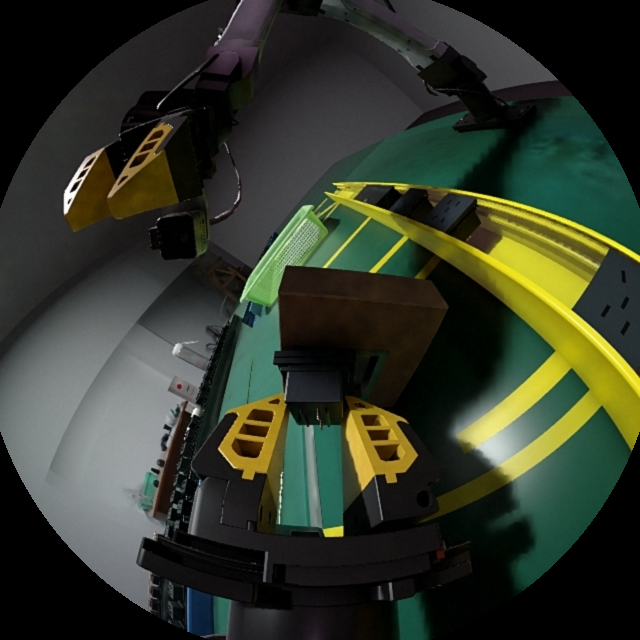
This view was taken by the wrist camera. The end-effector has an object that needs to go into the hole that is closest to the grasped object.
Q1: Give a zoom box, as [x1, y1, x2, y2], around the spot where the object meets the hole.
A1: [210, 250, 430, 470]
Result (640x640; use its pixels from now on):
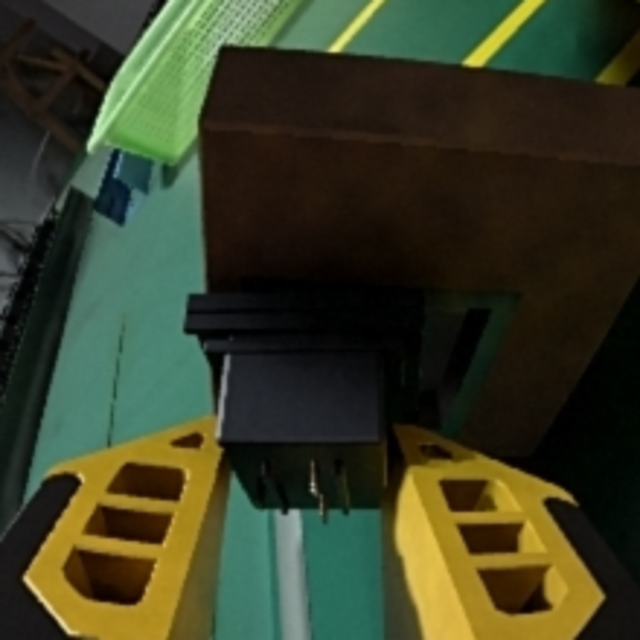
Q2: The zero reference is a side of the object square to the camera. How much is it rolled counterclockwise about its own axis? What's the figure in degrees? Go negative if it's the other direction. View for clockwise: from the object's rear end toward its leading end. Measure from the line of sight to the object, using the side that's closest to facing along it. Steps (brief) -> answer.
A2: Across its leading end, its midline runs from (212, 354) to (420, 350)
Square to the camera, that would run from (211, 348) to (419, 356)
So it's rolled about 7° counterclockwise
=> +7
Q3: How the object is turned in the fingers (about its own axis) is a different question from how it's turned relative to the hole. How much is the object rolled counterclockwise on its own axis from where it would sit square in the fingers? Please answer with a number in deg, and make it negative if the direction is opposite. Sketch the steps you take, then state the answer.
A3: Across its leading end, its midline runs from (212, 354) to (420, 350)
Square in the fingers, that would run from (210, 344) to (418, 359)
So it's rolled about 10° counterclockwise
=> +10
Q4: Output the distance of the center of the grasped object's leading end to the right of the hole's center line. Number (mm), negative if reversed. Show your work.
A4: Leading end at (315, 353), hole at (366, 373)
Gap along the axis ≈ 3.9 mm
Pushed straight in, it lands at (315, 338)
Its miss has a component of 51.0 px left
Scale that way ≈ 4.64 px/mm
Offset = 51.0 / 4.64 = 11.0 mm
=> -11.0
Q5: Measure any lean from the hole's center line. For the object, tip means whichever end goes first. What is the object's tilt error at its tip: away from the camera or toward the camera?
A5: The tip is off by 7° toward the camera.
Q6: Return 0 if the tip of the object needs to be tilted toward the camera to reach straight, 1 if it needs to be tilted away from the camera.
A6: 1
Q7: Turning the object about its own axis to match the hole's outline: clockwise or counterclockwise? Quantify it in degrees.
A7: Clockwise, 10°
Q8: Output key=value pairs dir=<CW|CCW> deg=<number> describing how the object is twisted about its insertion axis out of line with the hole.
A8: dir=CCW deg=10
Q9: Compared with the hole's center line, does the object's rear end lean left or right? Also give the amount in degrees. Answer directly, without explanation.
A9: Left, 1°
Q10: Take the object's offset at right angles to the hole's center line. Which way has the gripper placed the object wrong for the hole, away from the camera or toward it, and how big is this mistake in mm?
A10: Toward the camera, 12.8 mm.
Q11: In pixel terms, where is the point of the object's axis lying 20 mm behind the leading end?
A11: (311, 442)
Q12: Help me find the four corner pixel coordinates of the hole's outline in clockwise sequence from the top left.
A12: (267, 296), (492, 309), (442, 429), (262, 422)
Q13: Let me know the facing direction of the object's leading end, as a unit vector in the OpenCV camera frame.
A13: [0.03, -0.73, 0.68]
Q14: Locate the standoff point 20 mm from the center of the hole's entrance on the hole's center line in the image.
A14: (369, 451)
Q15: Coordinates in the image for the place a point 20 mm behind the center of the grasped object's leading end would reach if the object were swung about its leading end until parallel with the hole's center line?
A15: (313, 437)
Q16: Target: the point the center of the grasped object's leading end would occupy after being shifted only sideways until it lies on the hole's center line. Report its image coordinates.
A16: (367, 387)
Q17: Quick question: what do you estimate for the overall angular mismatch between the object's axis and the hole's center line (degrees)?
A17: 7°
